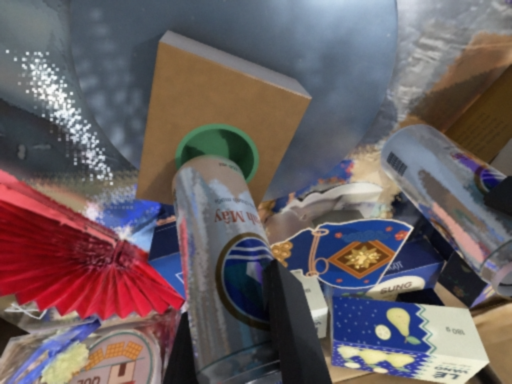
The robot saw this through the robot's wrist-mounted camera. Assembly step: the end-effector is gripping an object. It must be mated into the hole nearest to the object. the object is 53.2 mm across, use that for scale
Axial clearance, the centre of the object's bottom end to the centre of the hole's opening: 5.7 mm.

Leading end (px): (207, 177)
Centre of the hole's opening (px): (218, 162)
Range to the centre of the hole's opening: 20.8 cm
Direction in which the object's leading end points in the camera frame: [-0.29, -0.73, 0.62]
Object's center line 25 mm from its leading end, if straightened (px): (206, 198)
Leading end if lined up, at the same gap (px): (218, 166)
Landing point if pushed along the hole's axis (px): (207, 173)

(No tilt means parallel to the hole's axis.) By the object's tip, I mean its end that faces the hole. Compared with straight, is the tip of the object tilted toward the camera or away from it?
The tip is tilted 10° toward the camera.

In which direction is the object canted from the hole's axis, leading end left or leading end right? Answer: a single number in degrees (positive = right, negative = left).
-10

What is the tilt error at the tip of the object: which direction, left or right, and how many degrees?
Left, 10°

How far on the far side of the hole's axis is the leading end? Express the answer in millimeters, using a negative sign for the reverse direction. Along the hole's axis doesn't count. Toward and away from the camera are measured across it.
9.8

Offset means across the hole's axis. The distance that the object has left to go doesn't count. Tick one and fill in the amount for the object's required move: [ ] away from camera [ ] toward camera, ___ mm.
Toward camera, 9.8 mm
